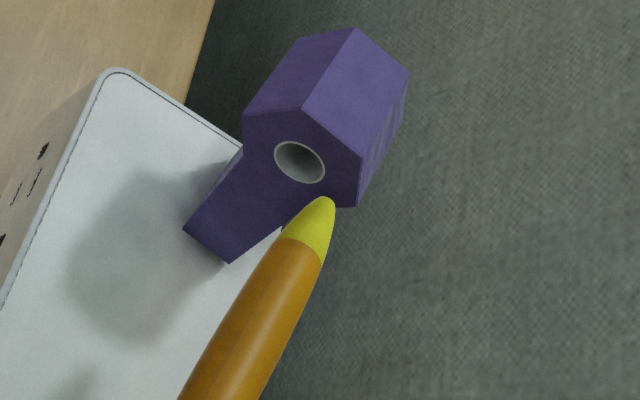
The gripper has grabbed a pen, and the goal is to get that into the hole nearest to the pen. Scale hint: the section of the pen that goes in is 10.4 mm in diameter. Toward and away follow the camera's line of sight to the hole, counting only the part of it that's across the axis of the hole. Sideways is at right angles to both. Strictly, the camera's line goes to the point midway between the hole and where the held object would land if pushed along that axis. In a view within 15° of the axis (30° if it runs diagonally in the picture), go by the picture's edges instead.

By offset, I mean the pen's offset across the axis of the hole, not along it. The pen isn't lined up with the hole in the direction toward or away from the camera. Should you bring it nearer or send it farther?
Farther

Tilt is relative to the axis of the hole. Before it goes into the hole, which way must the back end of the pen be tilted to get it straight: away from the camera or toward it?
The back end must be tilted 4° away from the camera.

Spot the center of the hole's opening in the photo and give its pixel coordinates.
[299, 162]

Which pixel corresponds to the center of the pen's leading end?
[326, 203]

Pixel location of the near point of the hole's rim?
[307, 148]

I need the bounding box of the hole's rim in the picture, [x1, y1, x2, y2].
[276, 143, 322, 181]

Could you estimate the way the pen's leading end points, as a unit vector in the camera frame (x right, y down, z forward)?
[0.37, -0.66, 0.65]

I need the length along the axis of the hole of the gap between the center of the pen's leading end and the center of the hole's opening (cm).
1.03

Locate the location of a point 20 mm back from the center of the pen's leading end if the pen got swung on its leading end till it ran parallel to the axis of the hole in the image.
[285, 275]

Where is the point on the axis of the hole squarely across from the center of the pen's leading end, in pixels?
[279, 194]

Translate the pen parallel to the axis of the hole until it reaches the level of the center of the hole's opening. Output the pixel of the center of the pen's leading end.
[344, 170]
